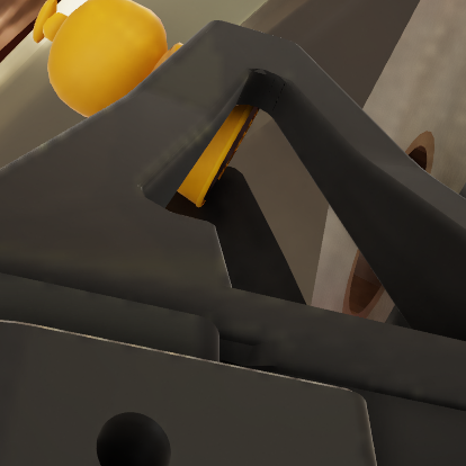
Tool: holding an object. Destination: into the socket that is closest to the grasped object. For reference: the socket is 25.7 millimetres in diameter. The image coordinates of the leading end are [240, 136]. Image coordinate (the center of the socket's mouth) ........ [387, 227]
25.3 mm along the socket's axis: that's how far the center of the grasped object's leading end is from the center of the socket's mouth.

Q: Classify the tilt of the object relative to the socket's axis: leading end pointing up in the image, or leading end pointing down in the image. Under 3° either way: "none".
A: Down

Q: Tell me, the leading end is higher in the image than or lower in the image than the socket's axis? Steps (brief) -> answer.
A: Leading end at [240, 136], socket at [387, 227]
Gap along the axis ≈ 25.3 mm
Pushed straight in, it lands at [395, 214]
Its miss has a component of 14.8 px up in the image
Scale that way ≈ 7.07 px/mm
Offset = 14.8 / 7.07 = 2.1 mm
Final answer: Higher

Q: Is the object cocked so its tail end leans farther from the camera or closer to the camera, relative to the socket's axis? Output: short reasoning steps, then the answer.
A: If it were straight, the object would be seen about 88° from end-on
It's seen about 92° from end-on
Its tail end leans 92 - 88 = 4° farther from the camera, so its leading end points closer to the camera
Final answer: Farther
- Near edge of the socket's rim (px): [405, 237]
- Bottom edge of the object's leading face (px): [200, 208]
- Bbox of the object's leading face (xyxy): [200, 68, 279, 207]
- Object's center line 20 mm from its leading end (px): [126, 68]
